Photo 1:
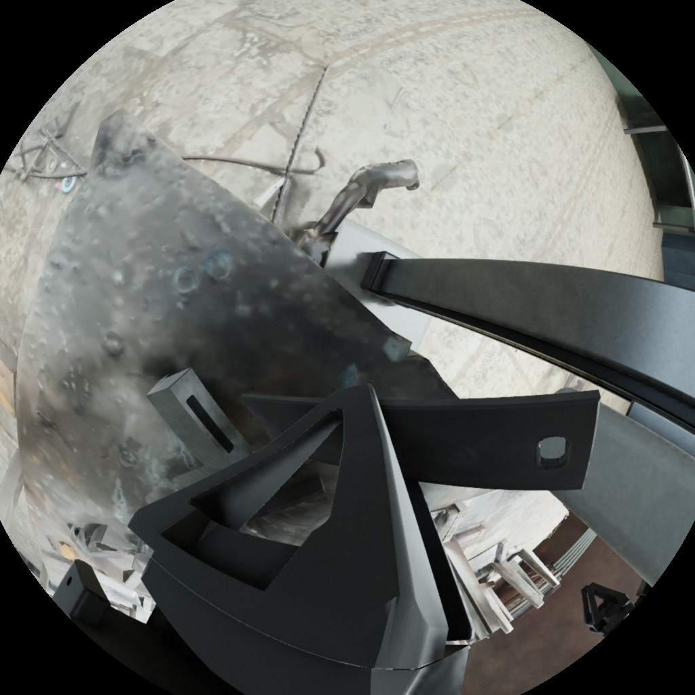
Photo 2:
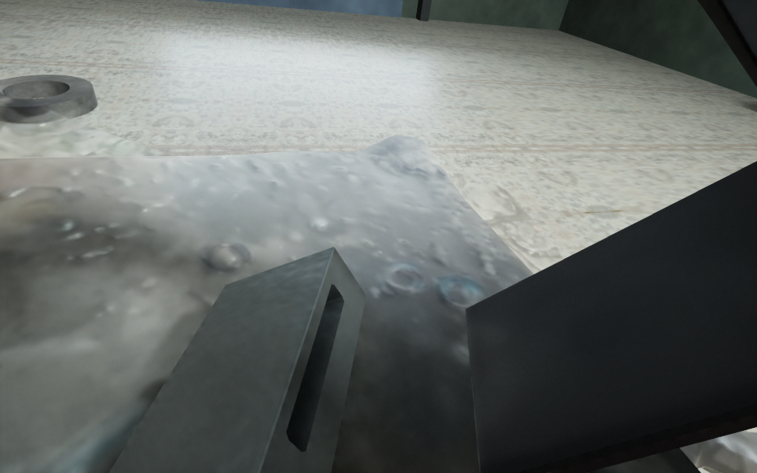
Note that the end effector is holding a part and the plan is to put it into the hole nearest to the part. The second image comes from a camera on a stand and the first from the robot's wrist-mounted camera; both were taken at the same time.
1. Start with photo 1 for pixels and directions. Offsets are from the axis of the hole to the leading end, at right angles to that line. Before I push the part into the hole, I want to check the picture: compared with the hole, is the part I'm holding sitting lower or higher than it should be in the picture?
lower
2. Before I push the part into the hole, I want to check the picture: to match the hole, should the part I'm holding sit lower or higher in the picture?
higher
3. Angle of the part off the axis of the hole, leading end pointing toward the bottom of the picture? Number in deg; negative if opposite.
-10
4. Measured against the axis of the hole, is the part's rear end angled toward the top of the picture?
No
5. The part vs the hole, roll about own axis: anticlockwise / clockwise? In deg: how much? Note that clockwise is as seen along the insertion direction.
Clockwise, 1°
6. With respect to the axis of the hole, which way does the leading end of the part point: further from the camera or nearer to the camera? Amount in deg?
Further, 12°
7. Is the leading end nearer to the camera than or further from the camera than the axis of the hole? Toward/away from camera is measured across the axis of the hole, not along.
Further
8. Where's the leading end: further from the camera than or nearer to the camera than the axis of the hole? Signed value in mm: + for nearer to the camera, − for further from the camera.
-14
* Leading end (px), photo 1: (262, 423)
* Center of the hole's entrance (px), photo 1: (210, 425)
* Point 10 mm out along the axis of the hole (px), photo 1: (219, 424)
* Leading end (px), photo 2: (474, 385)
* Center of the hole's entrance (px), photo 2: (320, 354)
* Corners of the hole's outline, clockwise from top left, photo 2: (332, 281), (344, 299), (304, 455), (284, 436)
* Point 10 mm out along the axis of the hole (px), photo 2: (355, 345)
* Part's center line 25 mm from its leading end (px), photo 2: (588, 339)
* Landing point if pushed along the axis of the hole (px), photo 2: (332, 412)
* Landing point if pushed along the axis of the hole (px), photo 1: (227, 426)
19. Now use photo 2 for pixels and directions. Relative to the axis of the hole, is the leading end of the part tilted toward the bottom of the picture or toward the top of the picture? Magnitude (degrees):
Down, 10°
